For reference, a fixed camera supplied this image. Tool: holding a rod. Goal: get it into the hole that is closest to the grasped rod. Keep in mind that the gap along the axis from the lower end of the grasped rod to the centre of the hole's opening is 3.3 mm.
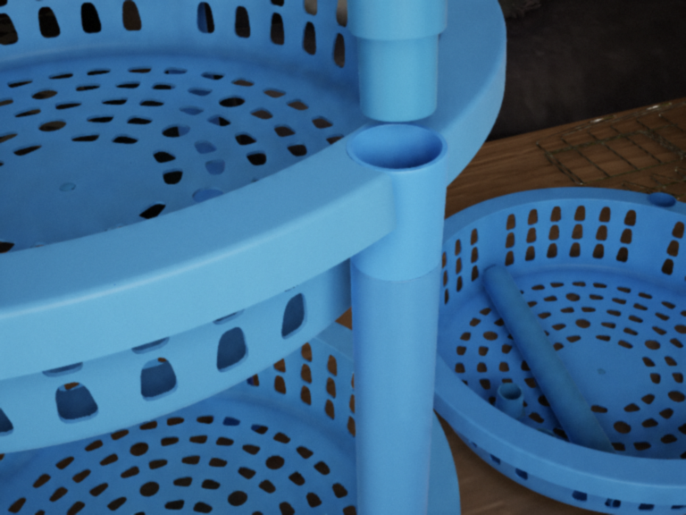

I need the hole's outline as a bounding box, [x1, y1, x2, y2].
[352, 124, 441, 168]

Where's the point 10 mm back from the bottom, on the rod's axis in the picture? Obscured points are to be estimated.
[397, 66]

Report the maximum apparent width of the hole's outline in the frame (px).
89

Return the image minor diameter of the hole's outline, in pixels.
44

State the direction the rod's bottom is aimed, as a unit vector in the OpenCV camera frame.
[0.04, 0.88, 0.48]

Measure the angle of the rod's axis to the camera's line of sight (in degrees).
72

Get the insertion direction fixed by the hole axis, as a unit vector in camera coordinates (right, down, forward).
[0.03, 0.80, 0.60]

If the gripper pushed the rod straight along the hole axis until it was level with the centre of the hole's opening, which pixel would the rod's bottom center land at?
[398, 123]

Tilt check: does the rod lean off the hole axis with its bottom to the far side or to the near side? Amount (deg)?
8° to the near side

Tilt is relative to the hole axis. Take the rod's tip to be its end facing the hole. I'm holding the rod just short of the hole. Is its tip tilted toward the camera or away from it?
Toward the camera.

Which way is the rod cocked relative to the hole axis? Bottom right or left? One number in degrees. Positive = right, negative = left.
1

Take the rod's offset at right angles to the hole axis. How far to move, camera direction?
10 mm toward the camera.
